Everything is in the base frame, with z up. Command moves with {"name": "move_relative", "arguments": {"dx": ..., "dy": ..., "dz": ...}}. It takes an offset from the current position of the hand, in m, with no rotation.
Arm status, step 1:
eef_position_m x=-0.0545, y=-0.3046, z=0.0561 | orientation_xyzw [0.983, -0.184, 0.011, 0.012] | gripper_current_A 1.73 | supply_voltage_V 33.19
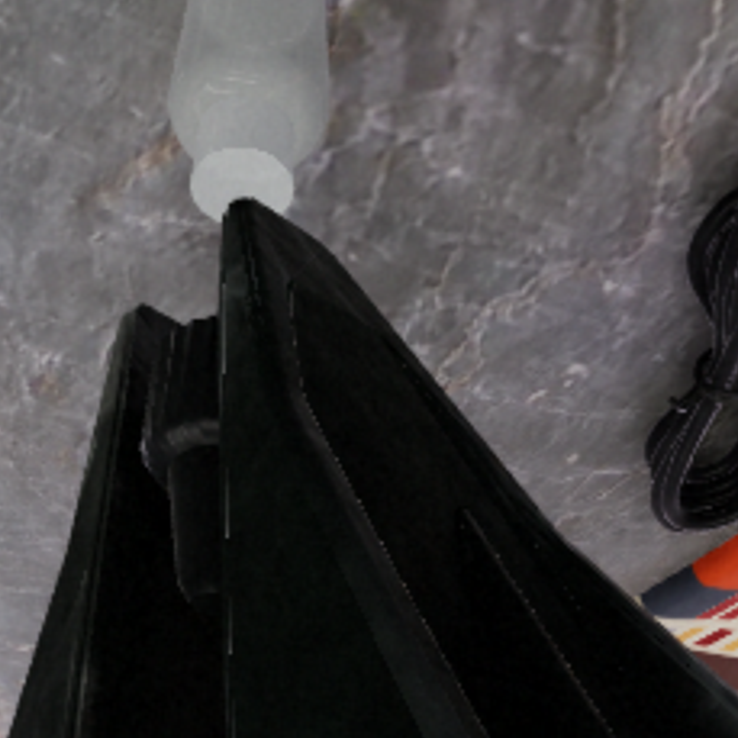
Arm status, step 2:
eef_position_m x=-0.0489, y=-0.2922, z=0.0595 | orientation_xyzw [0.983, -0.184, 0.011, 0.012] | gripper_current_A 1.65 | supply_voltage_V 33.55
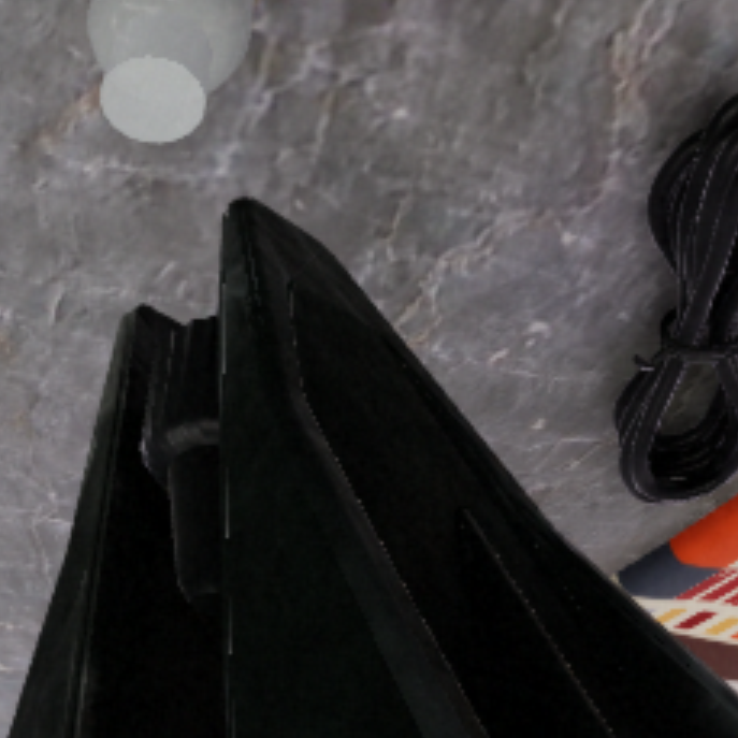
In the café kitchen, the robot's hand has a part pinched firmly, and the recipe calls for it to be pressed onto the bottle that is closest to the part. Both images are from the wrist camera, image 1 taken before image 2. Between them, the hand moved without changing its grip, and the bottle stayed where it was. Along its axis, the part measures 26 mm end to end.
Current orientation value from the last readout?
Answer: [0.983, -0.184, 0.011, 0.012]
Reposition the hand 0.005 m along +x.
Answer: {"name": "move_relative", "arguments": {"dx": 0.0050, "dy": 0.0000, "dz": 0.0000}}
